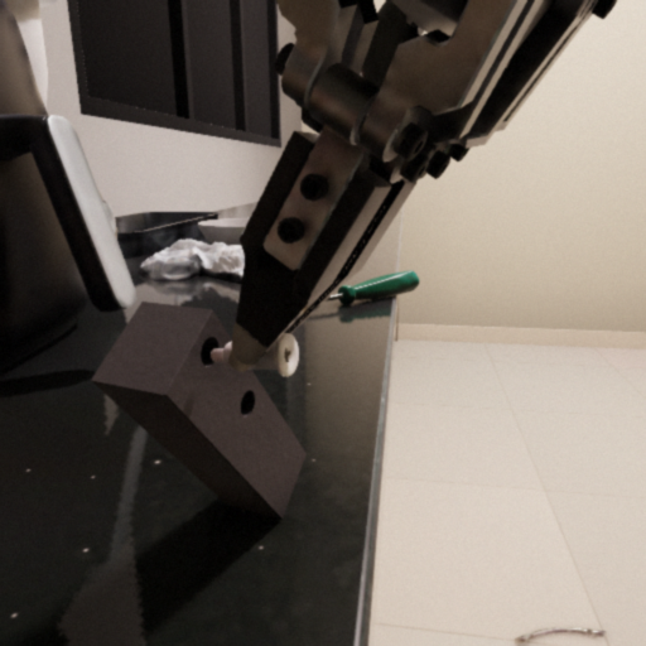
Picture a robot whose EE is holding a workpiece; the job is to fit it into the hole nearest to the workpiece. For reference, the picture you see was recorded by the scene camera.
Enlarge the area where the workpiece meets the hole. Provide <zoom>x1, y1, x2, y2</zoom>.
<zoom>170, 280, 320, 430</zoom>
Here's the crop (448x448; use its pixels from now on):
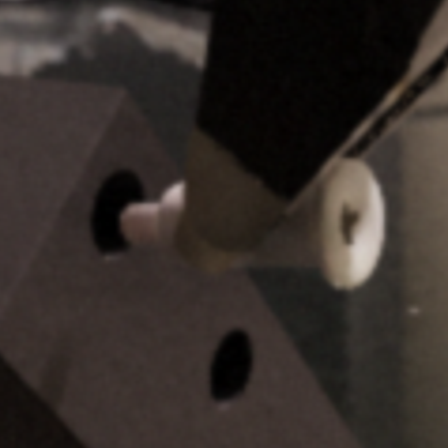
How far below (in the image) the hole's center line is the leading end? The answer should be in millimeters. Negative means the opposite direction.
0.8
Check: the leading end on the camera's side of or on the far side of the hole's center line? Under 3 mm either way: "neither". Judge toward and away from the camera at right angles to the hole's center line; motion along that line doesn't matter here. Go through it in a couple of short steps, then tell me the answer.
Leading end at (129, 224), hole at (119, 214)
Gap along the axis ≈ 2.7 mm
Pushed straight in, it lands at (105, 220)
Its miss has a component of 12.4 px towards the camera
Scale that way ≈ 6.35 px/mm
Offset = 12.4 / 6.35 = 2.0 mm
Answer: neither
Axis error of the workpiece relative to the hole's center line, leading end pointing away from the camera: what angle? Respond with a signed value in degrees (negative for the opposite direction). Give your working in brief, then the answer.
Leading end at (129, 224)
20 mm back along its center line: (320, 223)
If it were straight, that would be at (322, 254)
The difference has a component of 4.9 px towards the camera
At about 5.43 px/mm, that's 4.9 / 5.43 = 0.9 mm
Its back end leans asin(0.9 / 20) = 3° that way, so its leading end points away from the camera
Answer: 3
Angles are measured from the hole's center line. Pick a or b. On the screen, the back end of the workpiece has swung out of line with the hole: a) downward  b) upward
b
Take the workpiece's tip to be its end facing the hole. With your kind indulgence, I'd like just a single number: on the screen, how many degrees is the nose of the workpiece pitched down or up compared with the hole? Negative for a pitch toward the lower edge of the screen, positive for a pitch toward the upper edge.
-7°
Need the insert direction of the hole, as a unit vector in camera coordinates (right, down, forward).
[-0.91, -0.11, 0.40]
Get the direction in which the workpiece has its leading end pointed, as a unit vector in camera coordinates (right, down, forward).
[-0.90, 0.03, 0.43]
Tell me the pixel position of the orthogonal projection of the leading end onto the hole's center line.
(143, 217)
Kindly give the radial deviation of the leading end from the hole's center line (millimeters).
2.1
